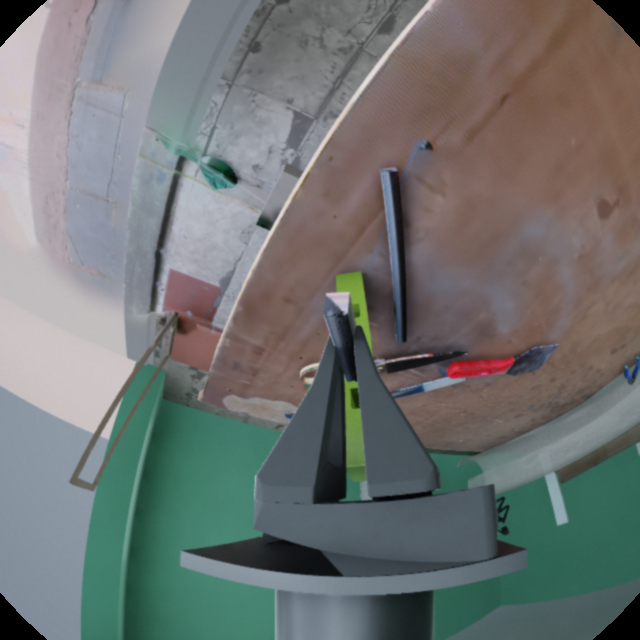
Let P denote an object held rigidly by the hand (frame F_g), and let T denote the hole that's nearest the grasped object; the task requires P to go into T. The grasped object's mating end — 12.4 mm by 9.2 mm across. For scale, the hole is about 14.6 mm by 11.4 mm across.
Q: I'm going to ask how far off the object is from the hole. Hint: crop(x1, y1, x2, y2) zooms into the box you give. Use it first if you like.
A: crop(280, 310, 410, 440)
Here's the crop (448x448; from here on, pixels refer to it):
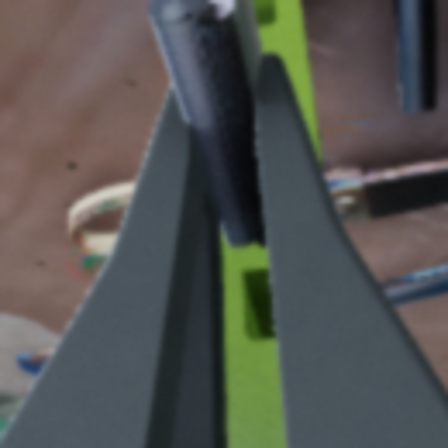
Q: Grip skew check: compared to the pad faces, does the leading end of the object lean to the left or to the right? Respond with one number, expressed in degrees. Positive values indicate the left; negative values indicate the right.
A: 0
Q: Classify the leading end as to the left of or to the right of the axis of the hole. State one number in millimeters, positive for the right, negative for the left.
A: 1
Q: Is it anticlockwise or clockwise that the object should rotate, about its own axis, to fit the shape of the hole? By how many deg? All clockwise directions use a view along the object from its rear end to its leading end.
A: anticlockwise, 8°
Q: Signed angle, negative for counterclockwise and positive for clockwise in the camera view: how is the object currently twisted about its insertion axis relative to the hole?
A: 8°
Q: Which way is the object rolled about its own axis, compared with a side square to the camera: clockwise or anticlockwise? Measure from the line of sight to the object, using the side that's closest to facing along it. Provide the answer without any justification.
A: clockwise
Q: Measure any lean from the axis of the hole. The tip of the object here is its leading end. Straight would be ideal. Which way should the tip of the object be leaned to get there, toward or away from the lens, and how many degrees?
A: Toward the lens, 2°
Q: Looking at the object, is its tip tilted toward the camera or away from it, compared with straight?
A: away
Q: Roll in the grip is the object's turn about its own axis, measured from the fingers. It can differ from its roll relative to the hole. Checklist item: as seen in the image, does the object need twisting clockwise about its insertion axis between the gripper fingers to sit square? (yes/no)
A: No
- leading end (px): (257, 214)
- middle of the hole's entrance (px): (274, 302)
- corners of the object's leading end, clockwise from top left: (231, 182), (288, 182), (284, 248), (224, 247)
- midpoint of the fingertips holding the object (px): (231, 86)
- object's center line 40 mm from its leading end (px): (219, 61)
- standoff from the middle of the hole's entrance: 32 mm
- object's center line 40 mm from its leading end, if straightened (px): (217, 50)
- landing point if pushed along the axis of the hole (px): (277, 301)
